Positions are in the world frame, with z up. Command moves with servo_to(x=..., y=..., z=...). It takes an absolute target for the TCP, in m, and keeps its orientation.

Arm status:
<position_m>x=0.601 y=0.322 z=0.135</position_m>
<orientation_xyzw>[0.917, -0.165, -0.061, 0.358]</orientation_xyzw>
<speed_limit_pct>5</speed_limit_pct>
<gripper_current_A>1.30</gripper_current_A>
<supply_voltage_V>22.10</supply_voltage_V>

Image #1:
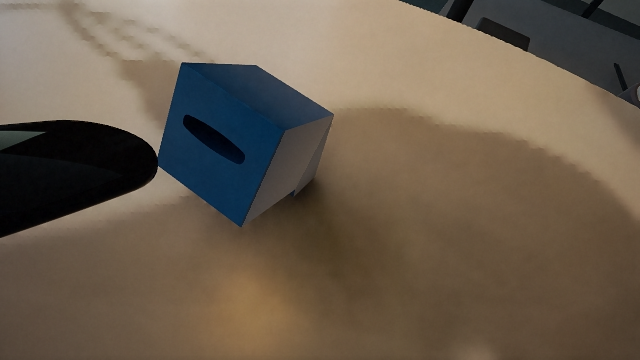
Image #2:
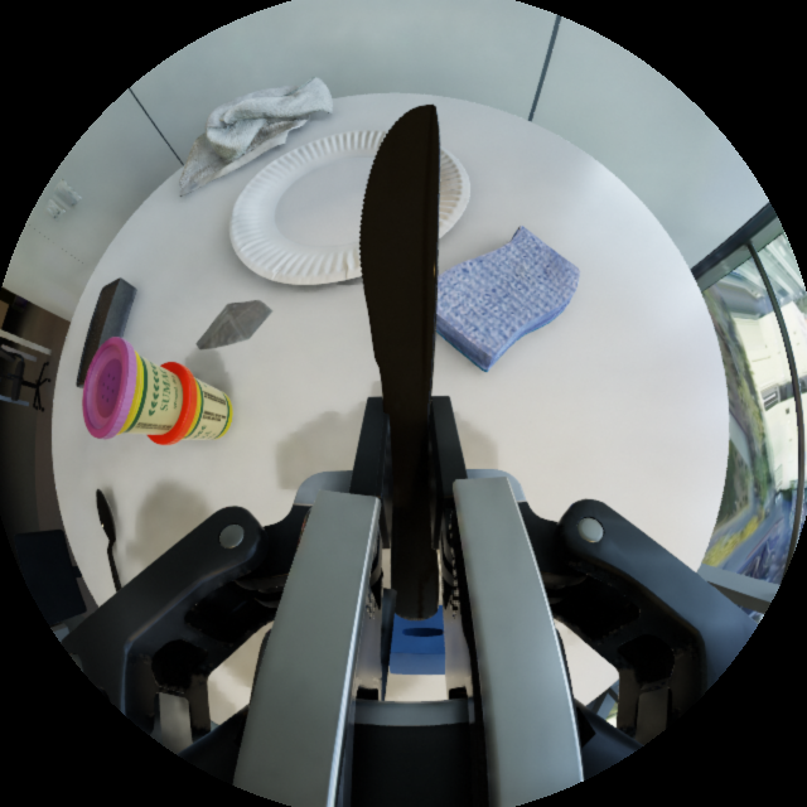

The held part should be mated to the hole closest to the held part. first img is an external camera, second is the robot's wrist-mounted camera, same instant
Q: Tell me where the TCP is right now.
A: x=0.601 y=0.322 z=0.135
